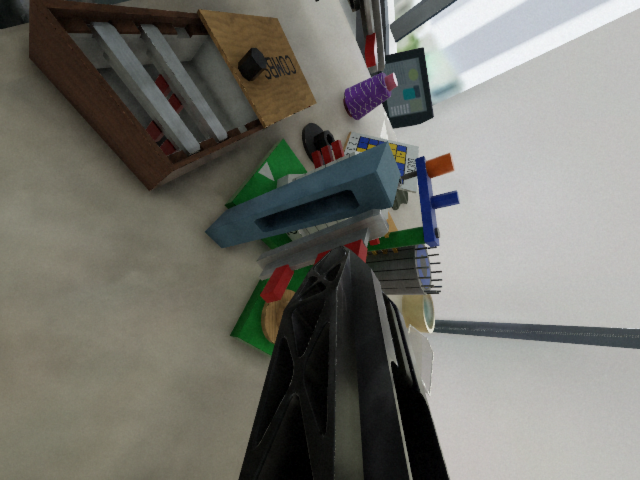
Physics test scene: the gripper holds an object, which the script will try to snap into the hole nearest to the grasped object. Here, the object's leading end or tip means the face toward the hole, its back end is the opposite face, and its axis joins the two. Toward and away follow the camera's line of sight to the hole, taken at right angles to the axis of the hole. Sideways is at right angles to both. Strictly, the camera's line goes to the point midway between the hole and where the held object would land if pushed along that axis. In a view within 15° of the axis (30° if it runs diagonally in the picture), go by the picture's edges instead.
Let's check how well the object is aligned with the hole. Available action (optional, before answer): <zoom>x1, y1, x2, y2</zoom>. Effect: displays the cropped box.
<zoom>220, 100, 520, 400</zoom>
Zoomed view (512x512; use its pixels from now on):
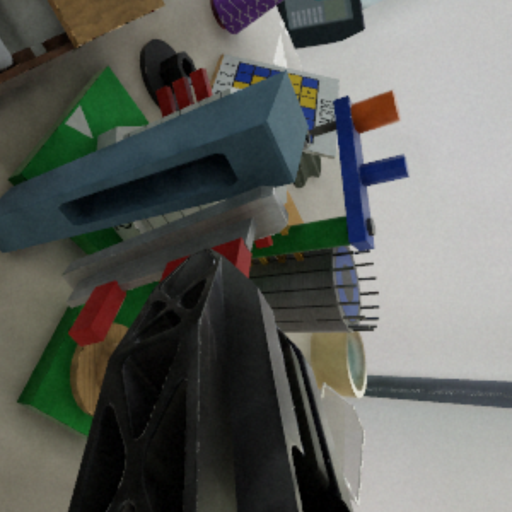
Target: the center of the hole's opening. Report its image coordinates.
[134, 196]
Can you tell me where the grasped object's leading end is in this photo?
[162, 243]
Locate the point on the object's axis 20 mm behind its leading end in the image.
[143, 284]
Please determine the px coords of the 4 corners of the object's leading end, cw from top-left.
[66, 263], [272, 180], [290, 215], [85, 286]
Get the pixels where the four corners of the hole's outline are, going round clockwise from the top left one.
[55, 205], [222, 150], [240, 183], [74, 226]
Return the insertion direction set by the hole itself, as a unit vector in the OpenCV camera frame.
[0.35, -0.69, 0.63]
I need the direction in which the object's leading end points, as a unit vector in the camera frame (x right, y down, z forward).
[0.25, -0.59, 0.77]
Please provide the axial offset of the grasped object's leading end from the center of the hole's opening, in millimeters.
19.4 mm
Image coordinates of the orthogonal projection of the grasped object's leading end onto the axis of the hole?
[111, 231]
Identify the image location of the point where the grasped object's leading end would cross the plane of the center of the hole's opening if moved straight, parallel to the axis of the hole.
[181, 205]
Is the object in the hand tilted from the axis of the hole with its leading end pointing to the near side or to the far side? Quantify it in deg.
far side, 12°
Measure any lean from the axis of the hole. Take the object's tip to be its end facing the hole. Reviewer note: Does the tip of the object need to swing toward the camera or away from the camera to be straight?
The tip needs to swing 12° toward the camera.
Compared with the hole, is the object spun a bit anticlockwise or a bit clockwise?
anticlockwise
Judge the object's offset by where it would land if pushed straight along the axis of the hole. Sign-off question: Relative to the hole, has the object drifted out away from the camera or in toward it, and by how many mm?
In toward the camera, 8.9 mm
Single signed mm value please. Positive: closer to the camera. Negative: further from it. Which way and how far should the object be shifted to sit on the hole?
-8.9
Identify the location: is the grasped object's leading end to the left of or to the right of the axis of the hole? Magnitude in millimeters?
right, 16.7 mm
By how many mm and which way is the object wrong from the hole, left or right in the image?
16.7 mm right
